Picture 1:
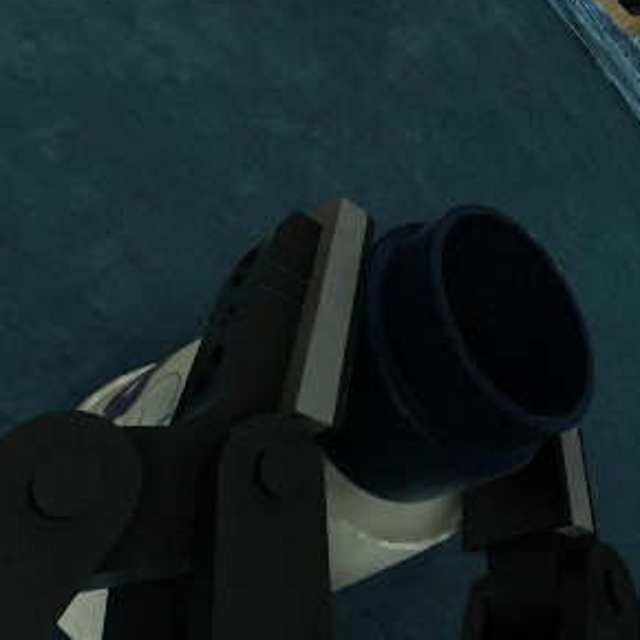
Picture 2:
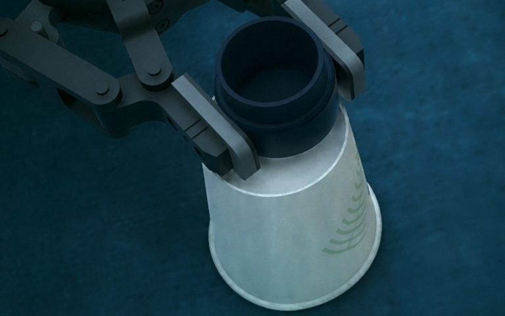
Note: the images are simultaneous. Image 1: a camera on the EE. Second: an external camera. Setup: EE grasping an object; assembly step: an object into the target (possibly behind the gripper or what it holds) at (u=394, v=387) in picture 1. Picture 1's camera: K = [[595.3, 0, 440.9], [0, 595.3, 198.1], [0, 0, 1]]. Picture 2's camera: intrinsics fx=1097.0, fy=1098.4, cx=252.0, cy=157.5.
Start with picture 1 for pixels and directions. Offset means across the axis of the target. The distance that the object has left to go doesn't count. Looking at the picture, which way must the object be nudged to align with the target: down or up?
Down
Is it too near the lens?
Yes
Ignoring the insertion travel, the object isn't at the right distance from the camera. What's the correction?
Move it farther from the camera.
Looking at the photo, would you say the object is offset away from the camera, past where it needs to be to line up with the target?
No
